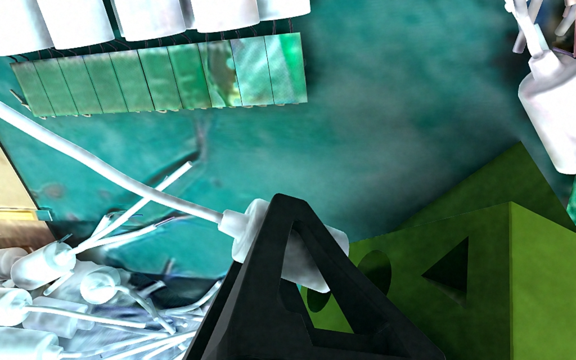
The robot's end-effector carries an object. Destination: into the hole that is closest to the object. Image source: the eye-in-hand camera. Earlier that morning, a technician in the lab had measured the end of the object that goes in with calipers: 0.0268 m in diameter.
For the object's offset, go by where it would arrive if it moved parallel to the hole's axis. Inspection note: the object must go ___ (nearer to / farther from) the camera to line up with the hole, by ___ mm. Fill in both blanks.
Nearer to, 3.2 mm
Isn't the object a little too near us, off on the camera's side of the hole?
No
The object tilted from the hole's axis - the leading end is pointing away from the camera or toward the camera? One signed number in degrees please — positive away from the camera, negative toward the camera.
-3.6
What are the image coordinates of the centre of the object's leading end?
[332, 261]
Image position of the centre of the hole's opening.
[370, 280]
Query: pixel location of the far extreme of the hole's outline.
[353, 274]
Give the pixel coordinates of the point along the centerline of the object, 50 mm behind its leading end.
[222, 219]
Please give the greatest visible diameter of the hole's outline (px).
66 px
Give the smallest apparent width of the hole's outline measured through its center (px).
38 px
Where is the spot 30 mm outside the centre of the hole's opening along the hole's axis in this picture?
[310, 260]
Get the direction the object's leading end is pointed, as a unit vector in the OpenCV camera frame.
[0.89, 0.39, 0.25]
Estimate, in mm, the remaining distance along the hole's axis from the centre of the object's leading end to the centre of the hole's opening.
18.6 mm
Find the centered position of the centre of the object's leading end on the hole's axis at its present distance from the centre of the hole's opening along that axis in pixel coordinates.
[333, 268]
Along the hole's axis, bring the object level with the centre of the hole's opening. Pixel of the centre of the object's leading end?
[367, 274]
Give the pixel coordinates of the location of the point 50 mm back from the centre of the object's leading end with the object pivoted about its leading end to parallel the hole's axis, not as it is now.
[222, 223]
